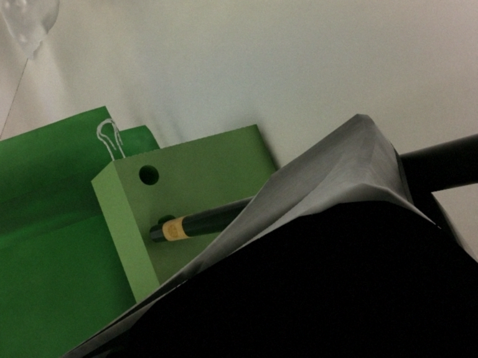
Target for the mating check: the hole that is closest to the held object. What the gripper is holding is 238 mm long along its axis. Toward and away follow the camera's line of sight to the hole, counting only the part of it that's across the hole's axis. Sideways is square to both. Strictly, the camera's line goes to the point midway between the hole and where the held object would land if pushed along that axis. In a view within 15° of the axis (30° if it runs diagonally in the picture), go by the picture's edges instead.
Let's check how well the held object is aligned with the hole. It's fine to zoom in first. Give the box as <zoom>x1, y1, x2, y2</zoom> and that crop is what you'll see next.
<zoom>130, 190, 230, 290</zoom>
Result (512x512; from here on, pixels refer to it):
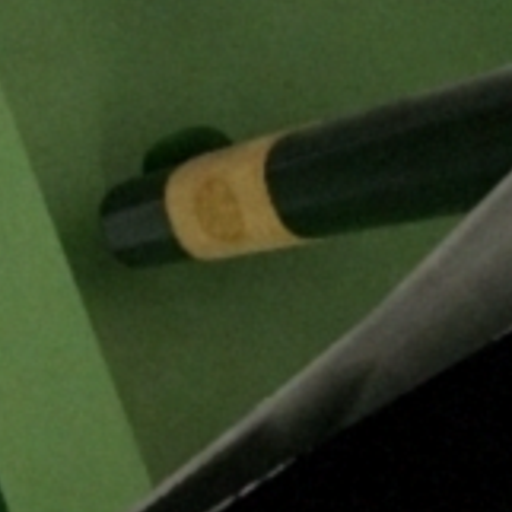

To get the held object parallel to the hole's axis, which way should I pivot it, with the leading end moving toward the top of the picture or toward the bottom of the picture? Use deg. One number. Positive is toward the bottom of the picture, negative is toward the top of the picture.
4

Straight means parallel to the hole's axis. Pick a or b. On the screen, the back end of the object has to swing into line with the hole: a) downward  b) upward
b

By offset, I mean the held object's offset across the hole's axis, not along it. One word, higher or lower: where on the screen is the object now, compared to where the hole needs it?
lower

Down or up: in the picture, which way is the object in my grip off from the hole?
down

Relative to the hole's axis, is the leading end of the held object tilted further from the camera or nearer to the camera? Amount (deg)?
8° further

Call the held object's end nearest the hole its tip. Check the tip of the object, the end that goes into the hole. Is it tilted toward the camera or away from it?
Away from it

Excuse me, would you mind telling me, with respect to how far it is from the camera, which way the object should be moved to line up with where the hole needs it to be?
Farther from the camera

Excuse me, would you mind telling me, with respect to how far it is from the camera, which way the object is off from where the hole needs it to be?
Too near the camera

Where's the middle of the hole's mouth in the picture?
[197, 181]

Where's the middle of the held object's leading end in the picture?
[142, 222]

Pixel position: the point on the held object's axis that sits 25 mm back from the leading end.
[253, 195]

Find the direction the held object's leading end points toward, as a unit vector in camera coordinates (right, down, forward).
[-0.44, 0.17, 0.88]

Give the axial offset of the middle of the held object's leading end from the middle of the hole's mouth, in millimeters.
2

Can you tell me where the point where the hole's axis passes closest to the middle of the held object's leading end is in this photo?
[206, 177]

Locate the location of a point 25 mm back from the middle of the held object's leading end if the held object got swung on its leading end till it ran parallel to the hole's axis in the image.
[287, 152]

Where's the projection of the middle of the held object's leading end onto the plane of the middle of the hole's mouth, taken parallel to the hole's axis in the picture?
[133, 226]

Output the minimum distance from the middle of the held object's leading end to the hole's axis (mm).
6
